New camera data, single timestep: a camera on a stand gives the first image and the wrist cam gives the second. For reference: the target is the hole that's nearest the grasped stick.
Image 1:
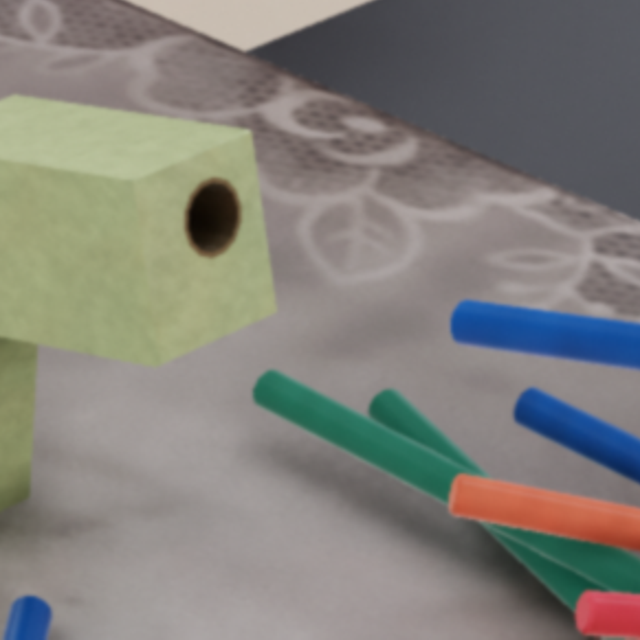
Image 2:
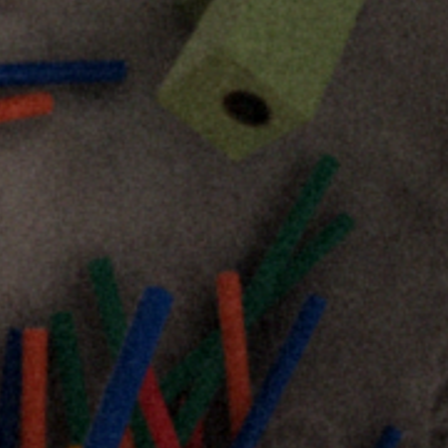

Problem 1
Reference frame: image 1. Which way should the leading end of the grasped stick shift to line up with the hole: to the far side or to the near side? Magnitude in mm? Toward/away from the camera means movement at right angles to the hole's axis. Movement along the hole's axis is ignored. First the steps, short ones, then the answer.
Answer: Image 1: leading end at [461, 322], hole at [212, 217]
Image 2: leading end at [159, 291], hole at [247, 109]
Let g be the gap along the axis, d the offset away from image 1's camera, and s the offset downward in image 1
s ≈ 6.4 mm
In image 1 it looks 27.3 mm out along the axis: 0.71 g + 0.7 d - 0.01 s = 27.3
In image 2 it looks 0.4 mm across the axis (right is positive): 0.7 d - 0.71 s = 0.4
Solving: g = 31.6 mm, d = 7.1 mm
Answer: 7.1 mm to the near side

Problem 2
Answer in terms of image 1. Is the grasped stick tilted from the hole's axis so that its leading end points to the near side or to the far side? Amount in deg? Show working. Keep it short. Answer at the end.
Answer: Leading end at [461, 322]
20 mm back along its center line: [618, 344]
If it were straight, that would be at [607, 348]
The difference has a component of 10.6 px to the far side
At about 6.33 px/mm, that's 10.6 / 6.33 = 1.7 mm
Its back end leans asin(1.7 / 20) = 5° that way, so its leading end points to the near side
Answer: 5 degrees to the near side

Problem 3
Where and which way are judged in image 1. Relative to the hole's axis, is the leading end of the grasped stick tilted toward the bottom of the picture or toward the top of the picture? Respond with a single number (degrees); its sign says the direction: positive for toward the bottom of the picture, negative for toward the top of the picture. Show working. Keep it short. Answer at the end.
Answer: Leading end at [461, 322]
20 mm back along its center line: [618, 344]
If it were straight, that would be at [607, 348]
The difference has a component of 5.8 px toward the top of the picture
At about 9.85 px/mm, that's 5.8 / 9.85 = 0.6 mm
Its back end leans asin(0.6 / 20) = 2° that way, so its leading end points toward the bottom of the picture
Answer: 2
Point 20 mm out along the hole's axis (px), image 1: [347, 239]
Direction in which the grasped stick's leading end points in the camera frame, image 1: [-0.78, -0.10, 0.62]
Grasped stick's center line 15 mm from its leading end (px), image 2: [125, 380]
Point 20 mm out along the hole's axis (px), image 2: [200, 203]
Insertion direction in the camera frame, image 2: [0.39, -0.85, 0.36]
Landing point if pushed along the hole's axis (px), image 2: [233, 140]
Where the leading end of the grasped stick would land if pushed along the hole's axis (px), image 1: [247, 283]

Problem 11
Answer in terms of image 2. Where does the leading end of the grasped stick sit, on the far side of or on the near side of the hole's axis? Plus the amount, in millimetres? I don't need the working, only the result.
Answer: 9.5 mm to the far side
